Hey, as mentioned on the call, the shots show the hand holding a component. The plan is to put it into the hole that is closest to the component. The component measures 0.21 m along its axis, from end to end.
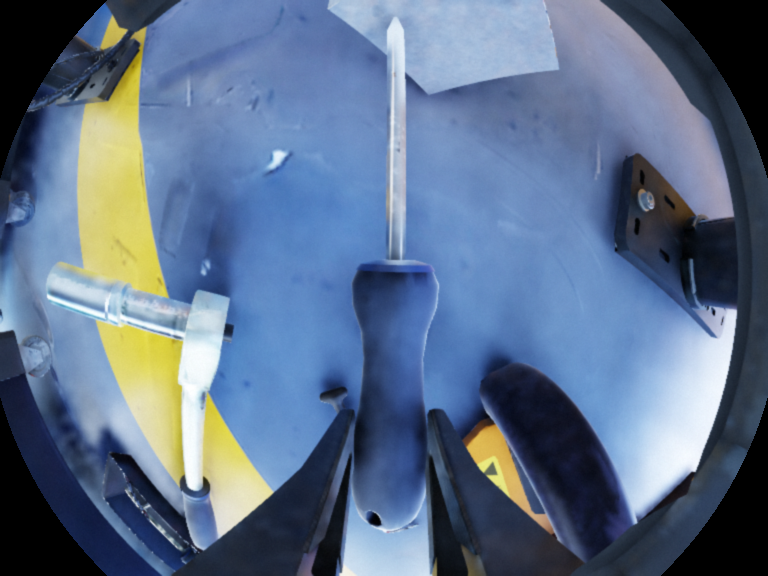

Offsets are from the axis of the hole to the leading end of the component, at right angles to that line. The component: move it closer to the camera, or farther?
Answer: Closer
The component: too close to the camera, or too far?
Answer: Too far
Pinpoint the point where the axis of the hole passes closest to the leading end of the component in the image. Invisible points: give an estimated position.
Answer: (378, 11)
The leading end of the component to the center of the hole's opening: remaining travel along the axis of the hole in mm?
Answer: 0 mm
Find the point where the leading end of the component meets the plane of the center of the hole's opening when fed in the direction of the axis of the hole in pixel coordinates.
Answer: (395, 17)
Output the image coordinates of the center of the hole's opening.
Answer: (378, 11)
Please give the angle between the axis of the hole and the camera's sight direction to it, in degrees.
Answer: 36°
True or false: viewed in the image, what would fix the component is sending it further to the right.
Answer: False
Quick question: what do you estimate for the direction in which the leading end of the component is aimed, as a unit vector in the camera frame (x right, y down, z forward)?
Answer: [0.01, -0.99, -0.13]
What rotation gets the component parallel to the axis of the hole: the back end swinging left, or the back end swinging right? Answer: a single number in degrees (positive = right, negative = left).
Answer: 0
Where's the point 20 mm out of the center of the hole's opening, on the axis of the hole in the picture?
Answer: (377, 41)
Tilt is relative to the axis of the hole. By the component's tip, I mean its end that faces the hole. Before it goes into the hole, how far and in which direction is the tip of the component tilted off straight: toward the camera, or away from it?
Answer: 4° toward the camera
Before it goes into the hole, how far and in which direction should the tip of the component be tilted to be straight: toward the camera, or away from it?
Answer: 4° away from the camera
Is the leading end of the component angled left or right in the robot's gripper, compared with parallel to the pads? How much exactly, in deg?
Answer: Left, 1°
